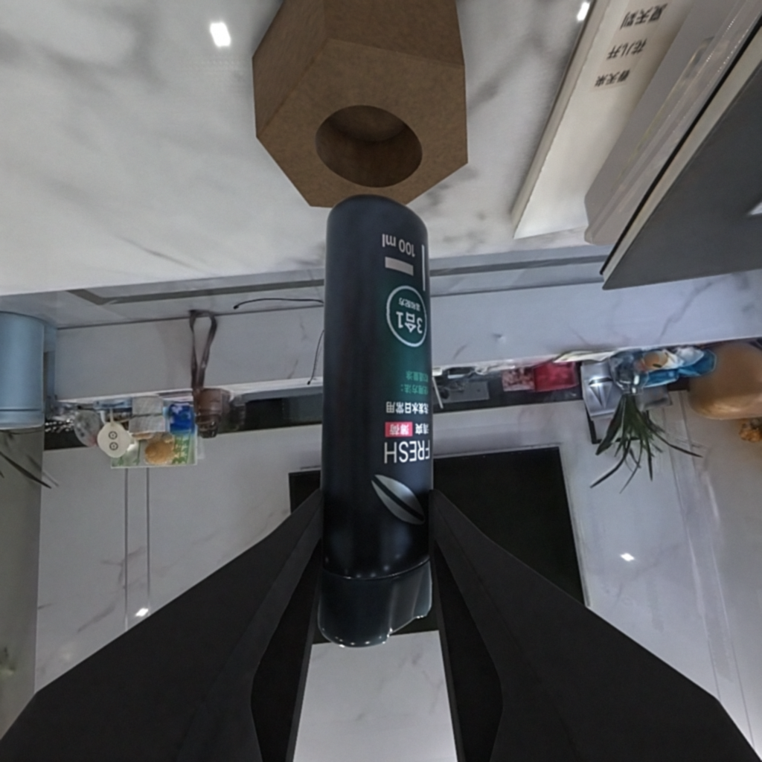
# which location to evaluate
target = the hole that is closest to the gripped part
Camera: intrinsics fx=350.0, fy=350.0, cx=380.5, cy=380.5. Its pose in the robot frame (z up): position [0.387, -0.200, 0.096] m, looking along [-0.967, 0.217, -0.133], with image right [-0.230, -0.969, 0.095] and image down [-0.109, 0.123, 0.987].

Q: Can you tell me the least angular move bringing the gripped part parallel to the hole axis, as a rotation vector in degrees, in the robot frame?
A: [6, 0, 0]
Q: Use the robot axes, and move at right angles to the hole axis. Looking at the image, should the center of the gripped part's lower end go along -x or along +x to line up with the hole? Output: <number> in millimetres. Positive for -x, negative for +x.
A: 5
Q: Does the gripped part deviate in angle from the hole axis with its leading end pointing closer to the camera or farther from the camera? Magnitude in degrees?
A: 1° closer
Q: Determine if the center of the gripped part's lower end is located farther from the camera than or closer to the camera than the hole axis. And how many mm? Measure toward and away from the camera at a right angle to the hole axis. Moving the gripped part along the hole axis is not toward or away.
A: 5 mm closer
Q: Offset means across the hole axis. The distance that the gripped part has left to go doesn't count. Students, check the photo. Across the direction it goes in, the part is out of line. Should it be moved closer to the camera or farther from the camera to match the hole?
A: Farther
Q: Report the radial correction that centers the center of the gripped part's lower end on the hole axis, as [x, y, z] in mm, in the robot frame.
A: [-4.9, 1.3, 0.0]
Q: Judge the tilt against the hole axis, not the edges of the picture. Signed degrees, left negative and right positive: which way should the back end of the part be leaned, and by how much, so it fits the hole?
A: +5°
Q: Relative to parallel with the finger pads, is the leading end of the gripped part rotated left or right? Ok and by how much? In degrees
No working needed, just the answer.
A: 1° left
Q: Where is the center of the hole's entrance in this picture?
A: (370, 152)
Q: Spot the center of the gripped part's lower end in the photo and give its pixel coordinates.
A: (378, 220)
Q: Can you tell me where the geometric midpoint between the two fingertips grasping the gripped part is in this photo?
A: (378, 504)
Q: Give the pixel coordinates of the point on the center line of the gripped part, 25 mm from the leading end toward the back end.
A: (378, 288)
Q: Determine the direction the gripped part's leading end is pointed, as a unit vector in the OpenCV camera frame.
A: [0.00, -0.99, 0.12]
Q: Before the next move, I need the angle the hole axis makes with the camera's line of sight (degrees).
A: 49
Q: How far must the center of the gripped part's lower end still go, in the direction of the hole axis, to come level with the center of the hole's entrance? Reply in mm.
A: 31 mm
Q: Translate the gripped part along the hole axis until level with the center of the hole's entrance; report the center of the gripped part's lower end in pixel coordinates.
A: (370, 141)
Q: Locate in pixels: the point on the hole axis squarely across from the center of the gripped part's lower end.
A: (378, 228)
